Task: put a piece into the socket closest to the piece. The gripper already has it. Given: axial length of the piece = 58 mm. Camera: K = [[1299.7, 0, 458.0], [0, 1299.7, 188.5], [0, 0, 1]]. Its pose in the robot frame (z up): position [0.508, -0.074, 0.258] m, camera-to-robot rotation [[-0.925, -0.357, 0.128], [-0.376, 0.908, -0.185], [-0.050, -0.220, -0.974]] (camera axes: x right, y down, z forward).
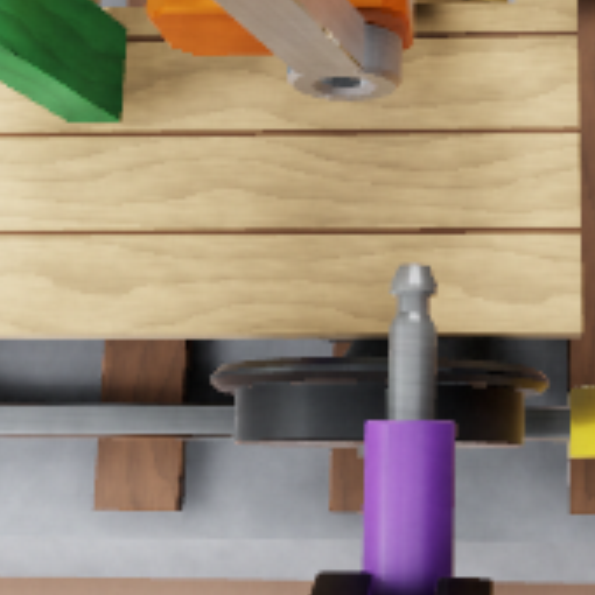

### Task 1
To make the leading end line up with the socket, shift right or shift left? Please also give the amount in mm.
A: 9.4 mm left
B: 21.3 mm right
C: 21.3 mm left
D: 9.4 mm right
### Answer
A
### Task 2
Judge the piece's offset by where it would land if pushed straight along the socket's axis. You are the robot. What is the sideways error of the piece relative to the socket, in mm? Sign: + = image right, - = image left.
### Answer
+9.4 mm
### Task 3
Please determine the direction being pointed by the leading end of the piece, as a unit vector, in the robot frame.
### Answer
[0.36, -0.93, 0.03]
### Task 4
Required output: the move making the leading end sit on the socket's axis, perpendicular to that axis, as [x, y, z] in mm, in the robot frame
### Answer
[8.5, 3.5, 3.0]
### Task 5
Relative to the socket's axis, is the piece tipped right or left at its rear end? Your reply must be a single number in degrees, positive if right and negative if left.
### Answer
0
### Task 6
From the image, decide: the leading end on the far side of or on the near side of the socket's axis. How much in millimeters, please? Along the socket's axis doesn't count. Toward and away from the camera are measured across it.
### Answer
far side, 1.9 mm
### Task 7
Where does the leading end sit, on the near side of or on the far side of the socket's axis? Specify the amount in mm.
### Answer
far side, 1.9 mm
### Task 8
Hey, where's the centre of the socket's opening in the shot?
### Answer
(344, 86)
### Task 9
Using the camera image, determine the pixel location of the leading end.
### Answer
(414, 265)
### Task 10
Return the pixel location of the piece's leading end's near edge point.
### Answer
(414, 263)
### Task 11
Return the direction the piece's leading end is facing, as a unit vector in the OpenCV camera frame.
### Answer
[0.01, -0.98, 0.19]
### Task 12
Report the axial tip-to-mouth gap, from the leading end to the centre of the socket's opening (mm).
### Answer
23.3 mm
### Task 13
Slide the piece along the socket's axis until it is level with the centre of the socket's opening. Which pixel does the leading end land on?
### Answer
(415, 91)
